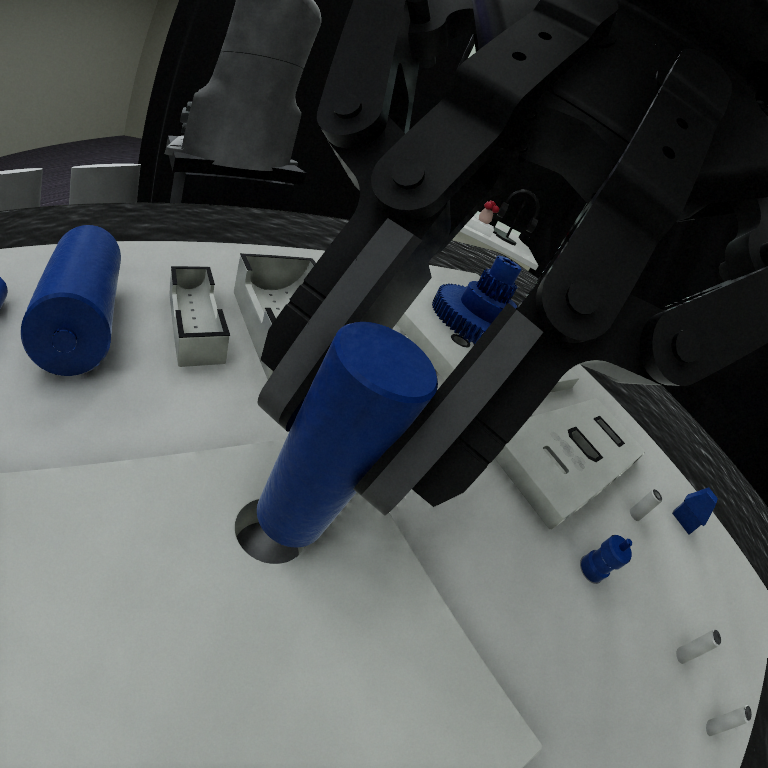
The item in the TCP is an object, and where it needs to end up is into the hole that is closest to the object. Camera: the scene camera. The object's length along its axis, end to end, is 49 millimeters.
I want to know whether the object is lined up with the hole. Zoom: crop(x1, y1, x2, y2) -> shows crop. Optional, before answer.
crop(70, 270, 470, 670)
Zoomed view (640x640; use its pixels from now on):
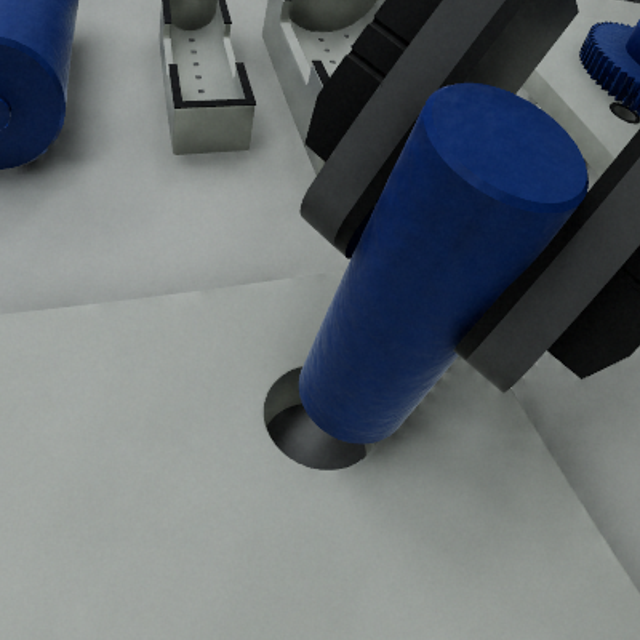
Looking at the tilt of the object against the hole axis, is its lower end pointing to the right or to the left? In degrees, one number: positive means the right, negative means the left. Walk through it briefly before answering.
Lower end at (353, 393)
30 mm back along its center line: (430, 268)
If it were straight, that would be at (402, 252)
The difference has a component of 32.1 px to the right
At about 9.59 px/mm, that's 32.1 / 9.59 = 3.3 mm
Its back end leans asin(3.3 / 30) = 6° that way, so its lower end points to the left
So: -6
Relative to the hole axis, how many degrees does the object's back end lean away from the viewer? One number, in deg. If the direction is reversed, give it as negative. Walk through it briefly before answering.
If it were straight, the object would be seen about 31° from end-on
It's seen about 30° from end-on
Its back end leans 31 - 30 = 1° toward the viewer, so its lower end points away from the viewer
So: -1
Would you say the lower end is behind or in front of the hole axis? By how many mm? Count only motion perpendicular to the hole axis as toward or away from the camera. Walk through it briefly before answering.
Lower end at (353, 393), hole at (323, 414)
Gap along the axis ≈ 3.8 mm
Pushed straight in, it lands at (349, 405)
Its miss has a component of 16.7 px away from the viewer
Scale that way ≈ 5.93 px/mm
Offset = 16.7 / 5.93 = 2.8 mm
So: behind, 2.8 mm
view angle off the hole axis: 28°
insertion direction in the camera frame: [-0.35, 0.74, 0.58]
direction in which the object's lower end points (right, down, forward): [-0.45, 0.68, 0.58]
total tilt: 7°
